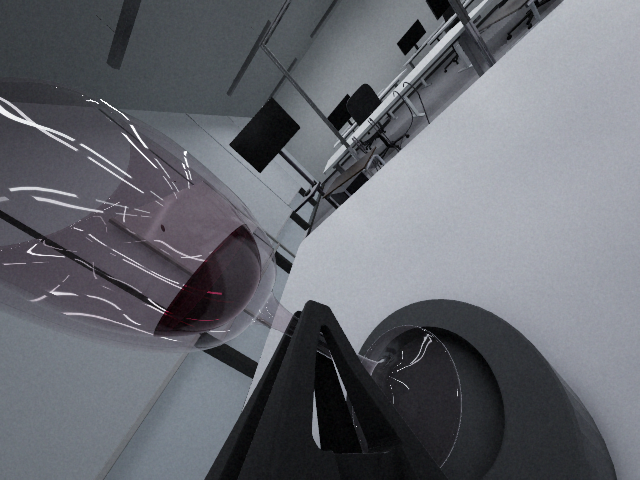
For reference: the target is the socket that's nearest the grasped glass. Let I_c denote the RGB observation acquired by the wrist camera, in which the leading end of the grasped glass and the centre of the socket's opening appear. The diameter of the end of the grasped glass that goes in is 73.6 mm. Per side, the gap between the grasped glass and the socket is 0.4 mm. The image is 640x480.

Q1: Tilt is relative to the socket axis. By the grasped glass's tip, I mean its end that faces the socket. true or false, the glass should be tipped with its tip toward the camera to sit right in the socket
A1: false
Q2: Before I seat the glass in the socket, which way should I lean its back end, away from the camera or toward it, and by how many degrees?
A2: Toward the camera, by 6 degrees.
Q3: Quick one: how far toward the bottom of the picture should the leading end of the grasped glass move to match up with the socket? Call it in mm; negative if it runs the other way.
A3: -7.1
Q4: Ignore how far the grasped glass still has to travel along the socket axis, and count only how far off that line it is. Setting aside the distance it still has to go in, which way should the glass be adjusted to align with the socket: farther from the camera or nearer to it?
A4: Nearer
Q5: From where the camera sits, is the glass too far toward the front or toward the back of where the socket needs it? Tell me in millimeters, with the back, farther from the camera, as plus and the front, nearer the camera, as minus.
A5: +7.0 mm
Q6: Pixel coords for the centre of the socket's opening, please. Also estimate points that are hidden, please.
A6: [421, 389]
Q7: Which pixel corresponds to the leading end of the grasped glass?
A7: [398, 388]
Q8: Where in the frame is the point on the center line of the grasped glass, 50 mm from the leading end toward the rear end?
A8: [329, 347]
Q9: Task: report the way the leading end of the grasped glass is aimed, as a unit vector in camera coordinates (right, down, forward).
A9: [0.80, 0.57, 0.20]
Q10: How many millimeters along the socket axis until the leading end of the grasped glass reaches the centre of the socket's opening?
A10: 7.4 mm
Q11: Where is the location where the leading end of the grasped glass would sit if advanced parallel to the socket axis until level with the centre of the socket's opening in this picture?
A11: [406, 394]
